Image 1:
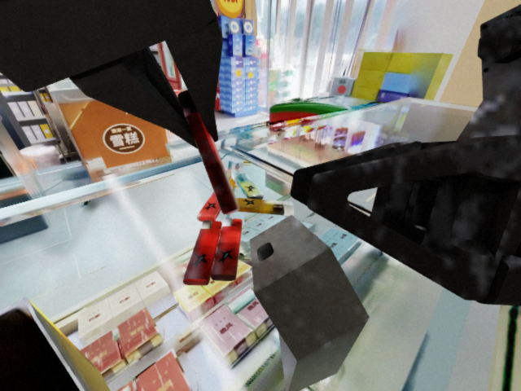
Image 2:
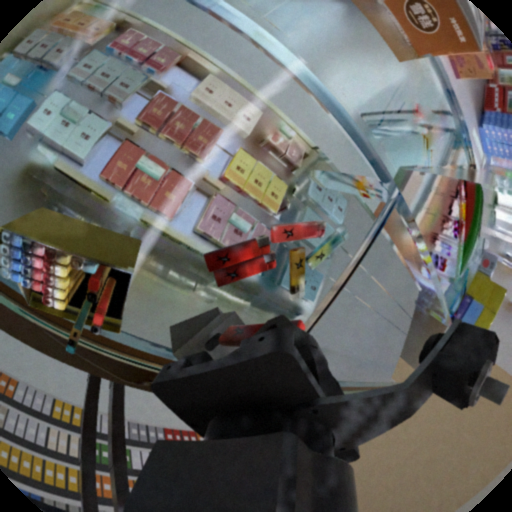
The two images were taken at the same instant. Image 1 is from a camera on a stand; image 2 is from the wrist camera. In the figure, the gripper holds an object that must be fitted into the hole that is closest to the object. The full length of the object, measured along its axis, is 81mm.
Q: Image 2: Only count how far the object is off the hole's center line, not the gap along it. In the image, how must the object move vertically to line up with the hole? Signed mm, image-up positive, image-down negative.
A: -7.2 mm

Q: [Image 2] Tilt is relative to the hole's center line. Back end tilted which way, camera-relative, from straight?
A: Away from the camera.
